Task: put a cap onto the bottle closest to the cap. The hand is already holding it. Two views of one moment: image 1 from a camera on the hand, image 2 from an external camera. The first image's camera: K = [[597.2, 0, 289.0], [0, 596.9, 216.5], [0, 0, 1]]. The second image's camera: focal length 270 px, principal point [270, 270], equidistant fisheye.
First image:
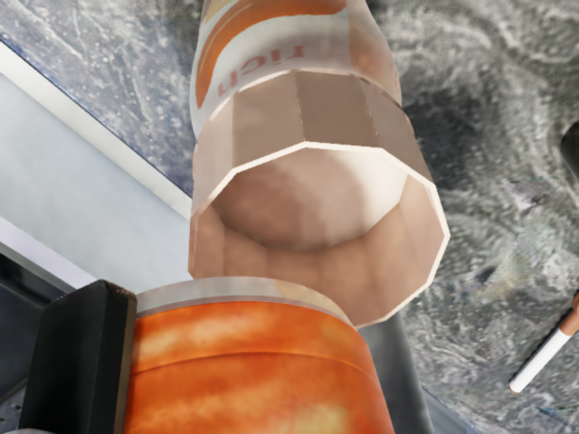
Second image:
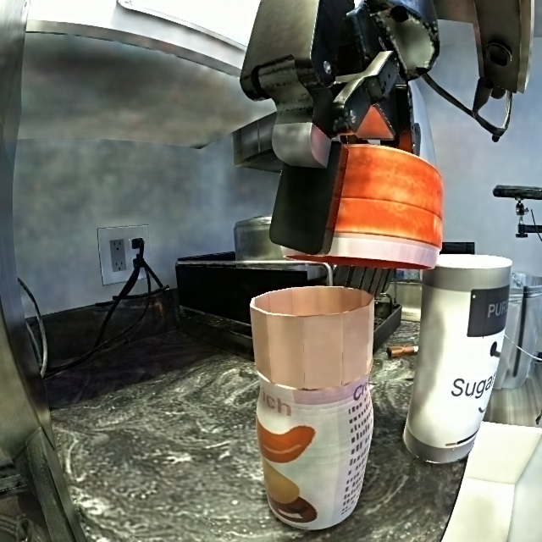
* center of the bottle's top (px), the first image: [318, 254]
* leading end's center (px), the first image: [213, 360]
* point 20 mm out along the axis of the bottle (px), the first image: [327, 315]
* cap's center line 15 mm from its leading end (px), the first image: [219, 422]
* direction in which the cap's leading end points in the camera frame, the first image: [-0.16, -0.74, 0.65]
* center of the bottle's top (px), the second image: [311, 298]
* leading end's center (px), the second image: [358, 262]
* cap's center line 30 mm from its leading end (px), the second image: [361, 195]
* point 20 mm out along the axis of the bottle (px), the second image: [310, 259]
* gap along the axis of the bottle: 19.5 mm
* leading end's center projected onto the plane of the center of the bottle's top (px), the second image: [359, 306]
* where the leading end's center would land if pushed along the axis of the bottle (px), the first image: [216, 299]
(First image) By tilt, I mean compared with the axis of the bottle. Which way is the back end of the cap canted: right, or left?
It's canted right.
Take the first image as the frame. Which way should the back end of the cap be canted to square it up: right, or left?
It should be canted left.
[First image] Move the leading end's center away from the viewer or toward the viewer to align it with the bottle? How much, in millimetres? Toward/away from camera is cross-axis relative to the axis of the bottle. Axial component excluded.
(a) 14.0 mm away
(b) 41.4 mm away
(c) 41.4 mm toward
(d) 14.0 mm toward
d
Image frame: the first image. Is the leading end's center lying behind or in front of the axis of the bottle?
behind
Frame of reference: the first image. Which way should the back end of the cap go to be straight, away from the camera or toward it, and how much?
Toward the camera, 9.6 degrees.
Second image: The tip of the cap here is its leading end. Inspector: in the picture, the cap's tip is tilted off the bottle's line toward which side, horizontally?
Left
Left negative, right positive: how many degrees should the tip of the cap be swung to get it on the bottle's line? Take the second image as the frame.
6.9°
